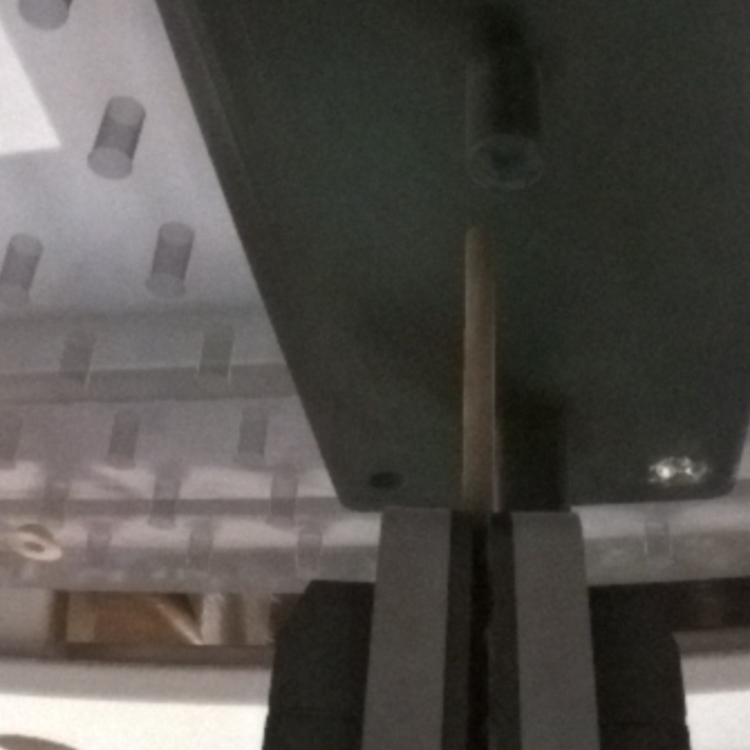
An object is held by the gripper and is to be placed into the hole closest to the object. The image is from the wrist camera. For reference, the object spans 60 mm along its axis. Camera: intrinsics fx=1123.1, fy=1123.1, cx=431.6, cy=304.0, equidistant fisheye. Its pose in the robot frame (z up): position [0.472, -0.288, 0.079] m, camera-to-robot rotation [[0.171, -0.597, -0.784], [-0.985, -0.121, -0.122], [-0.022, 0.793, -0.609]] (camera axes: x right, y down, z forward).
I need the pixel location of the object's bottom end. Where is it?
(480, 231)

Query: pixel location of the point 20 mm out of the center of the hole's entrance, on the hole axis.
(510, 328)

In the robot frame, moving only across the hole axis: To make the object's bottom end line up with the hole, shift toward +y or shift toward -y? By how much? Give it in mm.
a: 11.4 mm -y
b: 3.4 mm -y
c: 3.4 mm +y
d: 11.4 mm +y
b

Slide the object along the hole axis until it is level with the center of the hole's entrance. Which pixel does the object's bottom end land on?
(479, 137)

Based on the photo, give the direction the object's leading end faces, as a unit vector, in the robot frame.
[0.09, 0.01, -1.00]

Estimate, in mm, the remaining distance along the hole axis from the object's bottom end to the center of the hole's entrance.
12.1 mm

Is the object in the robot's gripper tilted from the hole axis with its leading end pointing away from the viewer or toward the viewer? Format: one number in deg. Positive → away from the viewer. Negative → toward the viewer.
-5

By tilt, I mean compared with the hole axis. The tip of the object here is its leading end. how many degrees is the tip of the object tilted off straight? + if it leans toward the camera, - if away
+5°

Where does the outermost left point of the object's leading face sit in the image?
(466, 231)

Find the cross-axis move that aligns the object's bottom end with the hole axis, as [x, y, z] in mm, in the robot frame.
[-3.3, -3.4, 0.0]

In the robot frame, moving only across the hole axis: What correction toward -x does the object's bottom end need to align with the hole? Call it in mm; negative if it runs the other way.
3.3

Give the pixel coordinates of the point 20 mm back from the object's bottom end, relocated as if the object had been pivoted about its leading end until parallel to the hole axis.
(481, 423)

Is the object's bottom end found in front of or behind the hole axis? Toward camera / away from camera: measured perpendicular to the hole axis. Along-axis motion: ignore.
in front

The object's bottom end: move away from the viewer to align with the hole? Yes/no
yes

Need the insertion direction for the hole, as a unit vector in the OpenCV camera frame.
[0.02, -0.79, 0.61]
